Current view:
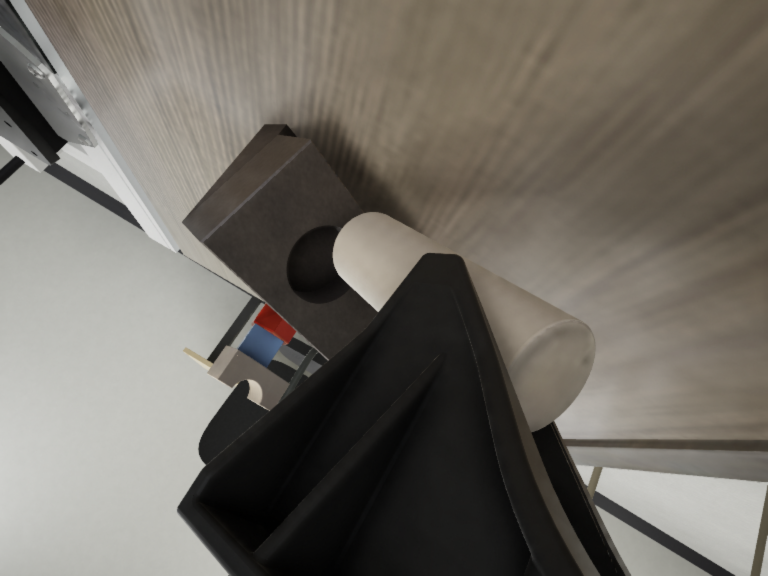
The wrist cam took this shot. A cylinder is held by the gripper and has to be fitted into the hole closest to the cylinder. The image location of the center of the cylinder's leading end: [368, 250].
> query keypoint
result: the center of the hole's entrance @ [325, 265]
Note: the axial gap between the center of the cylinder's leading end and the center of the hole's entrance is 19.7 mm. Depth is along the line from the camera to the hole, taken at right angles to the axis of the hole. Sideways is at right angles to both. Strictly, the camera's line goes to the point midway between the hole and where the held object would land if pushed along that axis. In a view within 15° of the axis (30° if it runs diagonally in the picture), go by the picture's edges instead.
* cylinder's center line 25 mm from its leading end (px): [402, 274]
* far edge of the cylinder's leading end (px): [395, 266]
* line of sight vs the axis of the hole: 30°
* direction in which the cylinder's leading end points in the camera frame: [-0.47, -0.38, 0.79]
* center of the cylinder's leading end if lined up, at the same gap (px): [348, 280]
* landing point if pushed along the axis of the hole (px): [344, 238]
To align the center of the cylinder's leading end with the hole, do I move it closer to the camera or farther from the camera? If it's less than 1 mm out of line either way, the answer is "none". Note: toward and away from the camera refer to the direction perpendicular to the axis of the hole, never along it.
closer
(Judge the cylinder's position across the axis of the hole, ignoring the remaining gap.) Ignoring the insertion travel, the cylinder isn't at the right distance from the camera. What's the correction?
Bring it closer to the camera.
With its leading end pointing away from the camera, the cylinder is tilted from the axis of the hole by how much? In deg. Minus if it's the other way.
1
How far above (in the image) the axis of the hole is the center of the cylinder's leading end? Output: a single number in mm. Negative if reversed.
13.5
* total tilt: 6°
